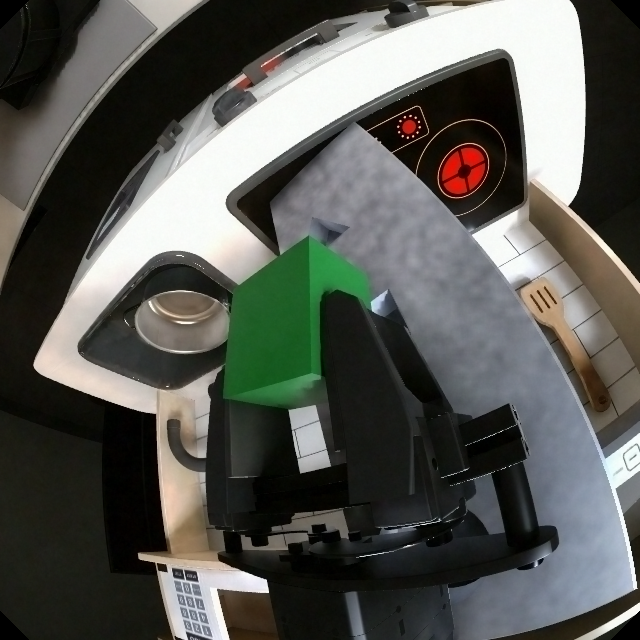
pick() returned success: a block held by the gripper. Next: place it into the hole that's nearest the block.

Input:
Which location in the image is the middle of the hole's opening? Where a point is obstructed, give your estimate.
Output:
(365, 359)
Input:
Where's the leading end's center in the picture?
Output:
(327, 345)
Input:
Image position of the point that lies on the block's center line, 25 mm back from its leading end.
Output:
(266, 322)
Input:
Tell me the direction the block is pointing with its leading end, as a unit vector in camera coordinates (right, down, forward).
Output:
[0.68, 0.31, 0.66]
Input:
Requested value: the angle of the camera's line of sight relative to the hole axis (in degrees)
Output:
36°
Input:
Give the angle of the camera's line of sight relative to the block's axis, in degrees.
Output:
45°
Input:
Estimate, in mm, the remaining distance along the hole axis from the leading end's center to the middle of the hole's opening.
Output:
25.6 mm
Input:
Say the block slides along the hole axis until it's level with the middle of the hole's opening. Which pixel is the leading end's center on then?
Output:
(369, 361)
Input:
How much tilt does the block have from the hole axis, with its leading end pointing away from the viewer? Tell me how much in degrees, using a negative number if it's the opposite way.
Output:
-1
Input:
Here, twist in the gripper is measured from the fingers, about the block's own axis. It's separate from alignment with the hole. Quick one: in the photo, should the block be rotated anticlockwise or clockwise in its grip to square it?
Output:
It should be rotated anticlockwise in its grip.
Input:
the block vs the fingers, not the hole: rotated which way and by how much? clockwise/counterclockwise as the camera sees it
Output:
clockwise, 10°
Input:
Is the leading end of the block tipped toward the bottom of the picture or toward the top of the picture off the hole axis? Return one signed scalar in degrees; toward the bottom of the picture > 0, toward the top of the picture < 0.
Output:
0
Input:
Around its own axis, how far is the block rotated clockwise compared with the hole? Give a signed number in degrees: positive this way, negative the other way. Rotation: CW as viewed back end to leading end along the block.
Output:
15
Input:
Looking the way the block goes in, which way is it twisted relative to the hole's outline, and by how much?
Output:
Clockwise, 15°
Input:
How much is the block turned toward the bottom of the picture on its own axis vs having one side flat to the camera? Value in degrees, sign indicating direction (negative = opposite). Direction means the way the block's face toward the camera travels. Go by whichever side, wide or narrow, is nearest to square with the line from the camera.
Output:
-31
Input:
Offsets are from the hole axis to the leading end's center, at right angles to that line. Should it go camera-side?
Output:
No.
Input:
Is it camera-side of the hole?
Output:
Yes.
